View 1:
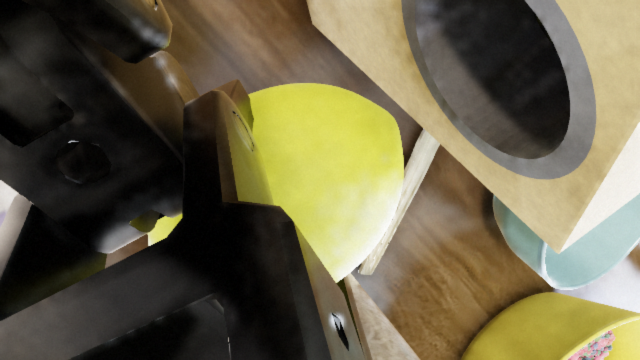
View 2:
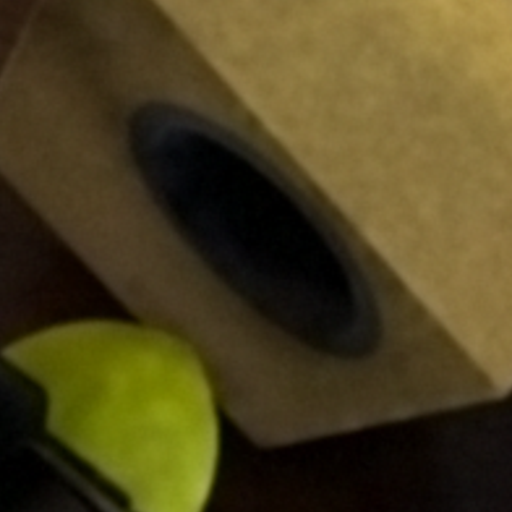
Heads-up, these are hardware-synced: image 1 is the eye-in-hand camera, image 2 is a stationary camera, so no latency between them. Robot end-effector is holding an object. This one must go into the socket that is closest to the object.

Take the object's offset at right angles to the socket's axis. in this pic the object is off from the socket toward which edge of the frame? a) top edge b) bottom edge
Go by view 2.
b
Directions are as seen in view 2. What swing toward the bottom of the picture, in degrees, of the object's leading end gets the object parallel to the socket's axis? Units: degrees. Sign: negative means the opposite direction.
1
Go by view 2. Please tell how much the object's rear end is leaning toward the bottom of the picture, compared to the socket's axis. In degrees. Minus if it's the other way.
1
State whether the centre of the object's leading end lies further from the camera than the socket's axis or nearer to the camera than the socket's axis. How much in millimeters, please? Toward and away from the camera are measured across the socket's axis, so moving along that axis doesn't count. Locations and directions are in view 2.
further, 5.6 mm
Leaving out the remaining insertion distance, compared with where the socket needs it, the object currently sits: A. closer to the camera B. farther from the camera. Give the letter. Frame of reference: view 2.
B
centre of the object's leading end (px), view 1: (394, 120)
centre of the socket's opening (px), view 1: (480, 67)
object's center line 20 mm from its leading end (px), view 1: (323, 166)
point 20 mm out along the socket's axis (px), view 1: (409, 113)
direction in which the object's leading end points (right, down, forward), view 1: [0.83, -0.54, 0.12]
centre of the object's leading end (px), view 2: (188, 347)
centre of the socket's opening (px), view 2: (251, 236)
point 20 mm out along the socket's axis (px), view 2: (173, 312)
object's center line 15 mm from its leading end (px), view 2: (129, 406)
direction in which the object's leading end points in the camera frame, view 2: [0.66, -0.71, 0.26]
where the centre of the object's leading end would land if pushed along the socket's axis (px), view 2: (267, 269)
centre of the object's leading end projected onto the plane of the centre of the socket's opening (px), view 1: (463, 75)
